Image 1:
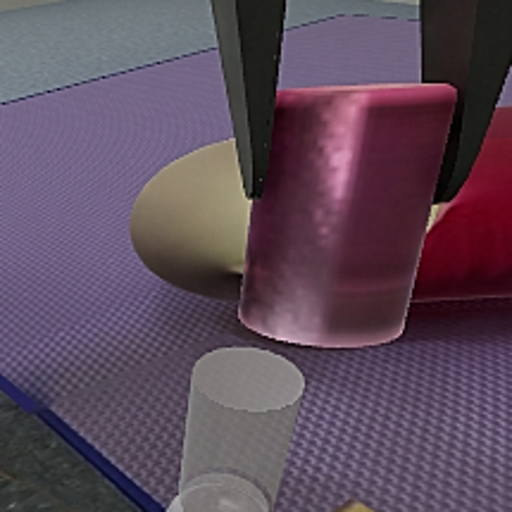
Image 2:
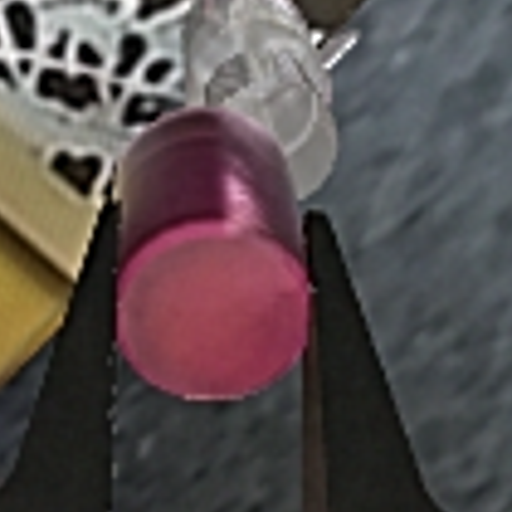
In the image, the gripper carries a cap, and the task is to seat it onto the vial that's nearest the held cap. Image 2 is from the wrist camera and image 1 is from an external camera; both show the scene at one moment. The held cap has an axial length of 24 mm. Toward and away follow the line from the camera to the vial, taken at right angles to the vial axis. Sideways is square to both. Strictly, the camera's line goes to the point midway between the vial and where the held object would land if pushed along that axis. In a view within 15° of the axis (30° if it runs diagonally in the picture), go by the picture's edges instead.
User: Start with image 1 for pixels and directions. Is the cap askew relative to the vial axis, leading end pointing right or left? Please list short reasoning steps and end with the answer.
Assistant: Leading end at (317, 320)
20 mm back along its center line: (350, 127)
If it were straight, that would be at (363, 136)
The difference has a component of 13.1 px left
At about 11.55 px/mm, that's 13.1 / 11.55 = 1.1 mm
Its tail end leans asin(1.1 / 20) = 3° that way, so its leading end points right
Answer: Right

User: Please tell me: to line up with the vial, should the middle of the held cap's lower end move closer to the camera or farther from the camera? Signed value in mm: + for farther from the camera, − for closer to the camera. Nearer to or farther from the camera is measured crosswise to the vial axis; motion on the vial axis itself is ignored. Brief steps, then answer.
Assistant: Leading end at (317, 320), vial at (247, 376)
Gap along the axis ≈ 6.2 mm
Pushed straight on, it lands at (305, 364)
Its miss has a component of 21.7 px farther from the camera
Scale that way ≈ 4.93 px/mm
Offset = 21.7 / 4.93 = 4.4 mm
Answer: -4.4

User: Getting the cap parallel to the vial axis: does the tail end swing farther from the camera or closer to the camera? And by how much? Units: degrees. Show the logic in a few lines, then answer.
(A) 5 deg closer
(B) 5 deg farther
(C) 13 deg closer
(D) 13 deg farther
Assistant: If it were straight, the cap would be seen about 59° from end-on
It's seen about 72° from end-on
Its tail end leans 72 - 59 = 13° farther from the camera, so its leading end points closer to the camera
Answer: C

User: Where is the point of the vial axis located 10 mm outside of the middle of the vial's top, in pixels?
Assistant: (260, 302)

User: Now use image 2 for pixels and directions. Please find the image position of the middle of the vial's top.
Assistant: (272, 143)

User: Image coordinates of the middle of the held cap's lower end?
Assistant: (203, 188)

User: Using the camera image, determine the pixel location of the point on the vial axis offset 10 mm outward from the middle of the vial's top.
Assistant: (279, 165)

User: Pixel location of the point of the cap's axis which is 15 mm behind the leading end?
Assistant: (209, 265)

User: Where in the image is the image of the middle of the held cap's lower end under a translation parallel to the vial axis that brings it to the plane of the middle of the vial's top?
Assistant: (202, 174)

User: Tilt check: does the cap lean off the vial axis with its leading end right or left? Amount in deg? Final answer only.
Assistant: 1 deg left
